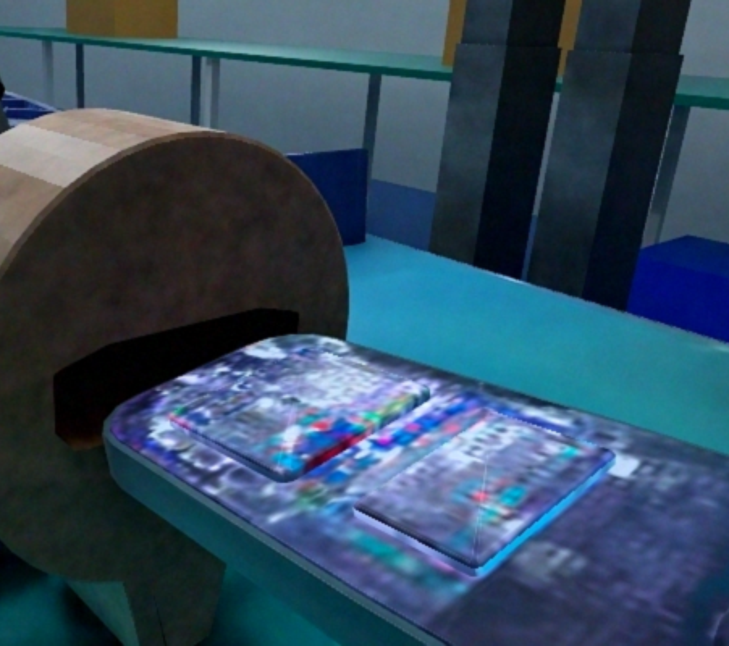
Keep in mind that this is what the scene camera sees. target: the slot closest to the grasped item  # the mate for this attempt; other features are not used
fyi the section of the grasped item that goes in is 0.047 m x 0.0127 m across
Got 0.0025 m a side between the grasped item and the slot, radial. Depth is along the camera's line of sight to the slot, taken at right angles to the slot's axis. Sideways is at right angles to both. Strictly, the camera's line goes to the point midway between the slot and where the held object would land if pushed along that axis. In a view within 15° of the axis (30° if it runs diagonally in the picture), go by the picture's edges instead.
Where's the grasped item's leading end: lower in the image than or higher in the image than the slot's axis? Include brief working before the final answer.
Leading end at (197, 390), slot at (189, 371)
Gap along the axis ≈ 2.8 mm
Pushed straight in, it lands at (187, 384)
Its miss has a component of 11.8 px toward the bottom of the picture
Scale that way ≈ 5.75 px/mm
Offset = 11.8 / 5.75 = 2.1 mm
Final answer: lower

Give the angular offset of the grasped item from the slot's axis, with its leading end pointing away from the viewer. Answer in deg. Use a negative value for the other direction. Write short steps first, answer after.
If it were straight, the grasped item would be seen about 45° from end-on
It's seen about 41° from end-on
Its tail end leans 45 - 41 = 4° toward the viewer, so its leading end points away from the viewer
Final answer: 4

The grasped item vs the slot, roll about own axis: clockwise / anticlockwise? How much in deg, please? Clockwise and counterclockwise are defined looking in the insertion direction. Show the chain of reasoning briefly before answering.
Across its leading end, its midline runs from (193, 366) to (201, 413)
Matched to the slot, that would run from (196, 365) to (197, 415)
So it's rolled about 8° anticlockwise
Final answer: anticlockwise, 8 degrees

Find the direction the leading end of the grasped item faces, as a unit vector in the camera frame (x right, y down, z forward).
[-0.62, -0.21, 0.75]

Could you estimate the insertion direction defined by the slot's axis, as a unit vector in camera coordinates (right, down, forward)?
[-0.63, -0.30, 0.72]

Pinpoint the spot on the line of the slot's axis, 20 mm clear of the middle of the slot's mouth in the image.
(265, 415)

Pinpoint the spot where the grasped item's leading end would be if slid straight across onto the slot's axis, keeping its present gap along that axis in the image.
(198, 377)

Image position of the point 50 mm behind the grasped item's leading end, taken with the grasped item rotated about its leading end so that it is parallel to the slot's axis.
(433, 530)

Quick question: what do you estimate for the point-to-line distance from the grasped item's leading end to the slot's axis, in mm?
2.4 mm
